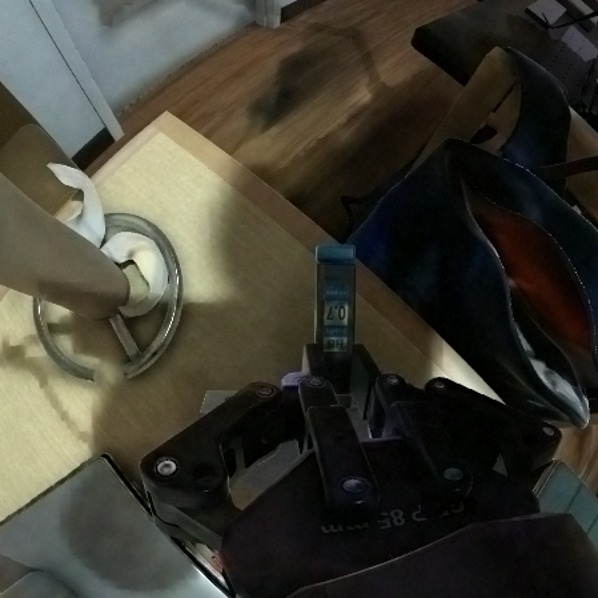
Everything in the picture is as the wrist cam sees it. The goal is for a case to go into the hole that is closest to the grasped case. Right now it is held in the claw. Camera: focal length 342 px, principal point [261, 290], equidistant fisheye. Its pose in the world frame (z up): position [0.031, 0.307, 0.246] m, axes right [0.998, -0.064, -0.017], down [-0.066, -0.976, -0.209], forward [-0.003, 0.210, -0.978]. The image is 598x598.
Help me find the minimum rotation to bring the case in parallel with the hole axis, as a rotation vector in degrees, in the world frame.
[11, -1, 1]

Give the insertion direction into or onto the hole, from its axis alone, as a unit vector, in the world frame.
[-0.06, -0.91, -0.40]

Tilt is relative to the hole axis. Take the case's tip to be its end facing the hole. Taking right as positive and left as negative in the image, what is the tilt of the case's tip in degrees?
2°

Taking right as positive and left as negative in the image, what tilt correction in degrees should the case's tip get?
-2°

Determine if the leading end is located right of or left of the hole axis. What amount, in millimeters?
left, 0.7 mm

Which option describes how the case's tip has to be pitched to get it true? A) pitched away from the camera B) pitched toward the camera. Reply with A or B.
A

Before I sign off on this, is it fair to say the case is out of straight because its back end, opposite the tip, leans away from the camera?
Yes

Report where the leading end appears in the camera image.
[331, 392]

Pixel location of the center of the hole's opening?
[332, 402]

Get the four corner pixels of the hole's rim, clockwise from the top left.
[308, 397], [351, 395], [356, 407], [311, 409]

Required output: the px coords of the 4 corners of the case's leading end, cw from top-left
[312, 389], [348, 389], [352, 394], [314, 395]

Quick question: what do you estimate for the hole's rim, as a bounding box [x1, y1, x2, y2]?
[308, 395, 356, 409]

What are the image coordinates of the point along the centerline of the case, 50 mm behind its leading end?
[335, 294]

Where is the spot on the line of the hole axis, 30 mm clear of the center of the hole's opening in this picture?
[336, 349]

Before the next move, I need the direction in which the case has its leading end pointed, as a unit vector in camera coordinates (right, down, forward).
[-0.01, 1.00, 0.01]

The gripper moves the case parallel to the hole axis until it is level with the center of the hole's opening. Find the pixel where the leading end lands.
[330, 402]
